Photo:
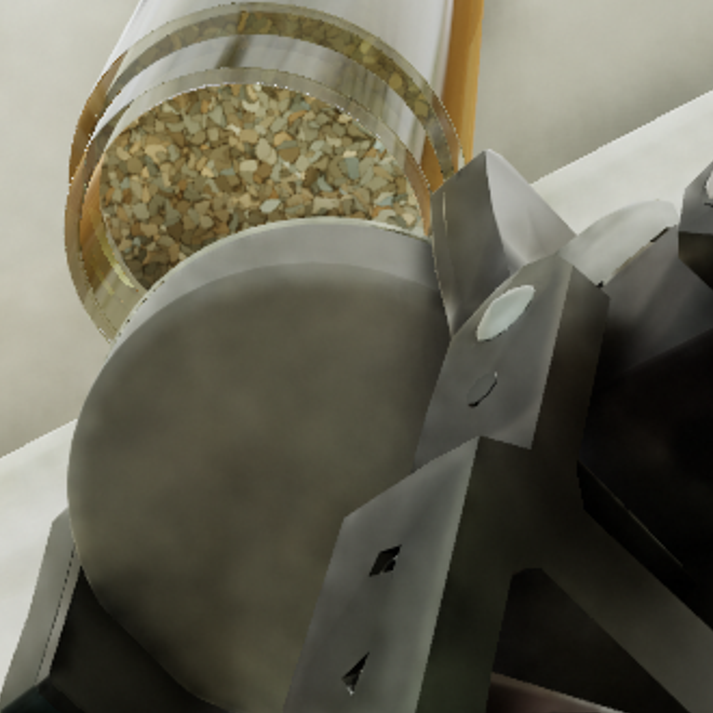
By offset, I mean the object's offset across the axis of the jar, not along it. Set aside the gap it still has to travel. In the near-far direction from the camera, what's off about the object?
It's too far from the camera.
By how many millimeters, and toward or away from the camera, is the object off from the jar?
5 mm away from the camera.
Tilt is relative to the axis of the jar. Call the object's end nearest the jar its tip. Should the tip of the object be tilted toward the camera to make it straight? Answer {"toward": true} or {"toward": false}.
{"toward": true}
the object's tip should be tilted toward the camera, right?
yes
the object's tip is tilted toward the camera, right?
no
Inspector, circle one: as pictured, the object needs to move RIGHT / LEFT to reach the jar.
Left
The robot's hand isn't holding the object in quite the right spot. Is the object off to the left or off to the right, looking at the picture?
It's off to the right.
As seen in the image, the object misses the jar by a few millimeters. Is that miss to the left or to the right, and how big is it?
To the right, 12 mm
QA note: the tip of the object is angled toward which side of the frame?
Right
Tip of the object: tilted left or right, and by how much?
Right by 2°
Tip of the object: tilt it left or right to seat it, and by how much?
Left by 2°
